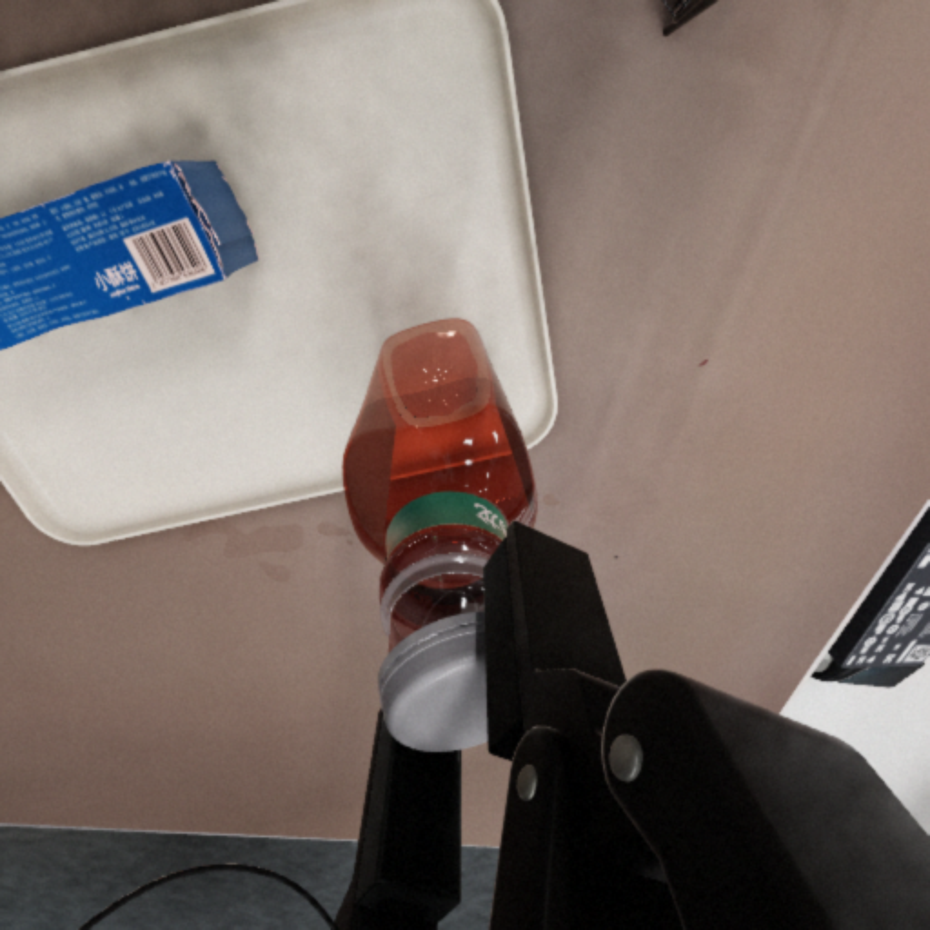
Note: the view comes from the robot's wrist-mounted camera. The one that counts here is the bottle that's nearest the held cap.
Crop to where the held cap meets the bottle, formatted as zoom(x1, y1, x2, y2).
zoom(340, 540, 570, 770)
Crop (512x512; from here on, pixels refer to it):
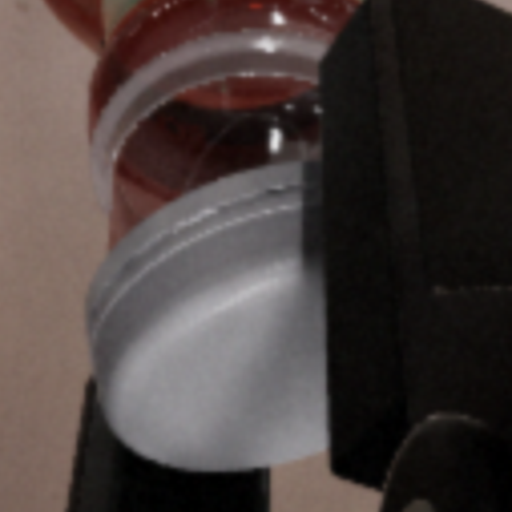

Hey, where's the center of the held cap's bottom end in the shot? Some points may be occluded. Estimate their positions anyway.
(264, 278)

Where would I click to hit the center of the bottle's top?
(258, 251)

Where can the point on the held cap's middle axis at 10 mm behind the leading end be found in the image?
(287, 361)

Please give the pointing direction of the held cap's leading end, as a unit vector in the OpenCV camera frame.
[-0.25, -0.58, 0.77]

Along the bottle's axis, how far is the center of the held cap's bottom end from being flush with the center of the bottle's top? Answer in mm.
7 mm

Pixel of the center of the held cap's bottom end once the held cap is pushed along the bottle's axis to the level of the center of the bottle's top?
(261, 230)

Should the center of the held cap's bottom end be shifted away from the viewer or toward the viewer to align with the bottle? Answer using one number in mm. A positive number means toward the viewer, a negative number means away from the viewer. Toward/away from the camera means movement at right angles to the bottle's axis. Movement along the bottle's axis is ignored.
-3

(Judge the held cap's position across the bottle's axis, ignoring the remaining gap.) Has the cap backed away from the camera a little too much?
No

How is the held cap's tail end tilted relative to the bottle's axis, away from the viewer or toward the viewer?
Away

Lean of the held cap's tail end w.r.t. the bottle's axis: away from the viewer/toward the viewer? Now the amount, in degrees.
Away, 10 degrees

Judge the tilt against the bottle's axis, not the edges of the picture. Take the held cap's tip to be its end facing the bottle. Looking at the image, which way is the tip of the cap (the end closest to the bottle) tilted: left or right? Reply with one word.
left
